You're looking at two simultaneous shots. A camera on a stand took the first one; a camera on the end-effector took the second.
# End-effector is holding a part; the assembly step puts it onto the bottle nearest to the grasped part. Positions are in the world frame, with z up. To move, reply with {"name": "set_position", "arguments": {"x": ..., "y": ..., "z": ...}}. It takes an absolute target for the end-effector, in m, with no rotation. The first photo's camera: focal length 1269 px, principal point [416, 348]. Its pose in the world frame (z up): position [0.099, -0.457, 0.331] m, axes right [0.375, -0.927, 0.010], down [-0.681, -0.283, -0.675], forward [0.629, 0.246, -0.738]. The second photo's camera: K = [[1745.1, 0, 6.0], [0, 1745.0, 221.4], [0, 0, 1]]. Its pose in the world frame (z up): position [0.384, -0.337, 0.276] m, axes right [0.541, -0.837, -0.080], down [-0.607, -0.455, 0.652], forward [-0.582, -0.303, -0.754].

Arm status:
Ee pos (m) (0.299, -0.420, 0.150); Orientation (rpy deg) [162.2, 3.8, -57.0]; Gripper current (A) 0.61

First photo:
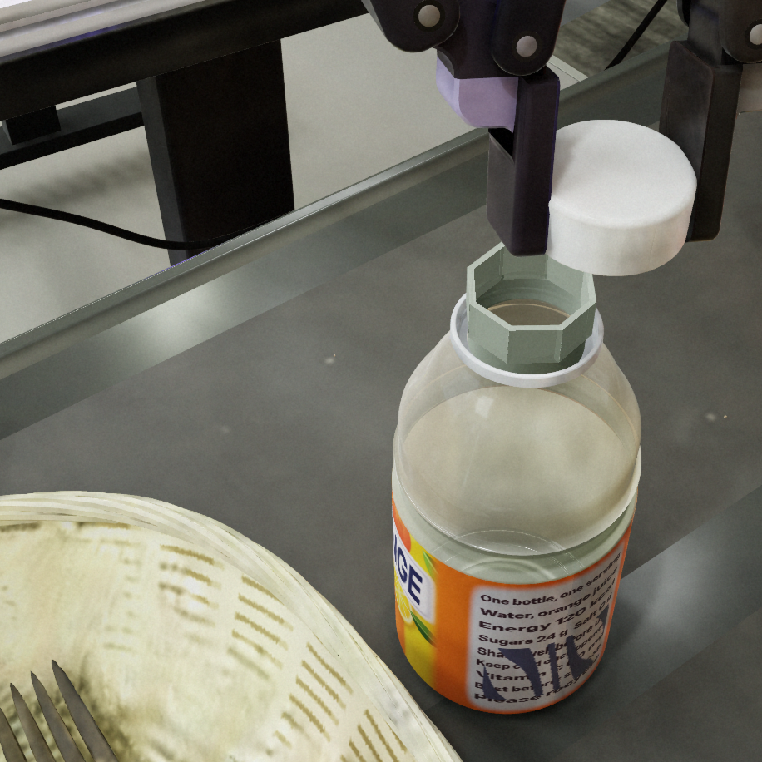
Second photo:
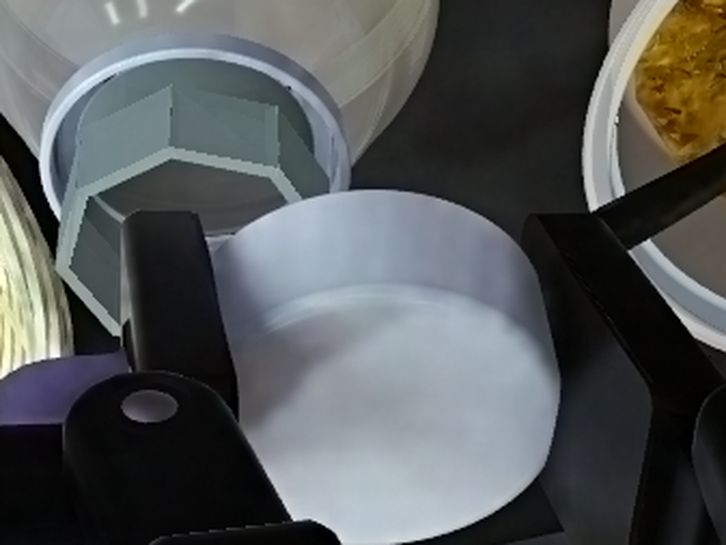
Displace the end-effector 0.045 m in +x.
{"name": "set_position", "arguments": {"x": 0.344, "y": -0.420, "z": 0.150}}
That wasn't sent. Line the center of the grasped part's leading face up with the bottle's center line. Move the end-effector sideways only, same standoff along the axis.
{"name": "set_position", "arguments": {"x": 0.288, "y": -0.409, "z": 0.150}}
